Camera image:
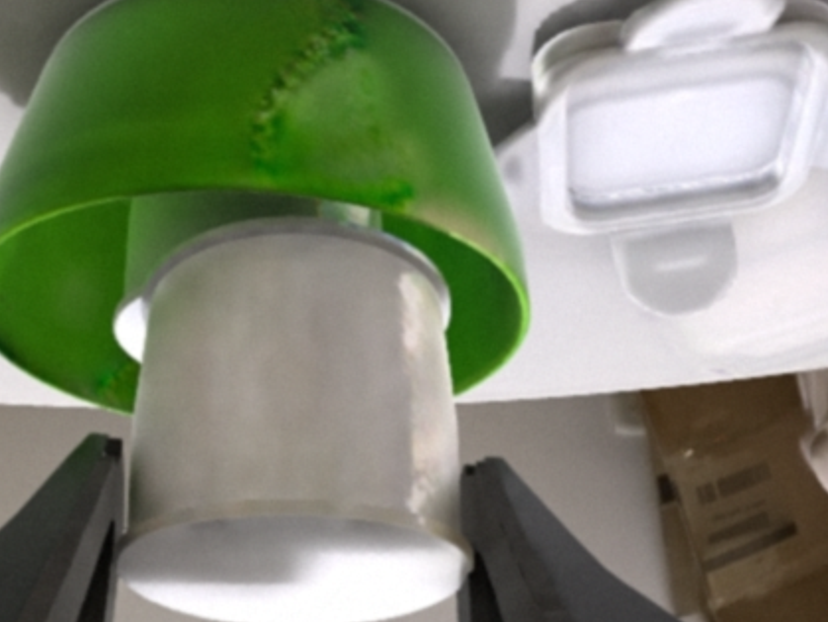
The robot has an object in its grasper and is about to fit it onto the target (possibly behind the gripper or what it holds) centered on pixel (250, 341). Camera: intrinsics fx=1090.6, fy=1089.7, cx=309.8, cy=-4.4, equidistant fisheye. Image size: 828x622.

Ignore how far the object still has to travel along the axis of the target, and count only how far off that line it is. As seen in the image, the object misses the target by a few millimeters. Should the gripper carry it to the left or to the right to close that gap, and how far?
To the left, 7 mm
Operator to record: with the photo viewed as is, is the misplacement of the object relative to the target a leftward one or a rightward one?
Rightward
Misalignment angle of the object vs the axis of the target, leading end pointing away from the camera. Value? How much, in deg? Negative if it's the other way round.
7
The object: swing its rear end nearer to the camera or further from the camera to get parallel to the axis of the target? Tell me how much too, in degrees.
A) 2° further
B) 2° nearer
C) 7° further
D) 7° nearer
C
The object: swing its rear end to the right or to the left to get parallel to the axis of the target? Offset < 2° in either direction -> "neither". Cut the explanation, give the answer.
neither
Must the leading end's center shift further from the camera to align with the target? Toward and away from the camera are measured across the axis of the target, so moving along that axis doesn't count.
Yes
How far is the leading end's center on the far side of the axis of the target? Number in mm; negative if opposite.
-22
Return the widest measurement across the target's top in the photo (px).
276
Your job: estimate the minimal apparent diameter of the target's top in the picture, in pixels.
114
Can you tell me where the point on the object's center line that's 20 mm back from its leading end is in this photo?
[294, 418]
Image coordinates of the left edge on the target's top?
[111, 334]
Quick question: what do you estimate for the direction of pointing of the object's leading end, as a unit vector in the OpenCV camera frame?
[0.00, -0.65, 0.76]
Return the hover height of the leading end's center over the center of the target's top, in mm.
4
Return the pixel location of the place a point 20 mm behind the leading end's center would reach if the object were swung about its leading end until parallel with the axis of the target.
[293, 425]
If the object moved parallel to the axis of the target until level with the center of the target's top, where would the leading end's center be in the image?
[296, 286]
